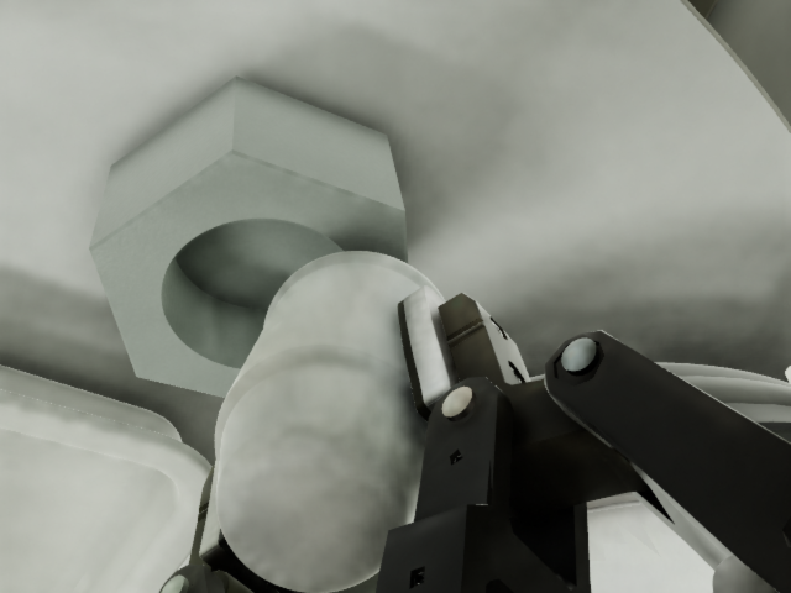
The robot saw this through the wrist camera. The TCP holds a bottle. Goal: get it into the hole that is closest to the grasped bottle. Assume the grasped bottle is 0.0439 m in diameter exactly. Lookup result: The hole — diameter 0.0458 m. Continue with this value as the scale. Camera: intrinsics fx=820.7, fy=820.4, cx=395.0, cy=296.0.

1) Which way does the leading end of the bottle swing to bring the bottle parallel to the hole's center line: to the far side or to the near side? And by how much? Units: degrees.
22° to the near side
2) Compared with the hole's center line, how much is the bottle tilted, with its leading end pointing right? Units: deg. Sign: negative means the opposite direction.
11
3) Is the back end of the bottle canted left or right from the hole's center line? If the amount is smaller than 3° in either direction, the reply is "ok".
left
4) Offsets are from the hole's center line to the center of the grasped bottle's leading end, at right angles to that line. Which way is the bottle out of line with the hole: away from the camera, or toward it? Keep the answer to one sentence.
It is out of line away from the camera.
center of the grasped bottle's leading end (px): (360, 342)
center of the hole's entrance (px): (263, 300)
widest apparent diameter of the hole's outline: 200 px
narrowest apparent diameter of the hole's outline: 151 px
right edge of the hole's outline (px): (361, 293)
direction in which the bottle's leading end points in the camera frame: [0.07, -0.32, 0.95]
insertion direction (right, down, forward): [-0.13, -0.64, 0.76]
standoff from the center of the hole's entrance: 12.0 mm
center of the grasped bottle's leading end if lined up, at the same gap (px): (263, 335)
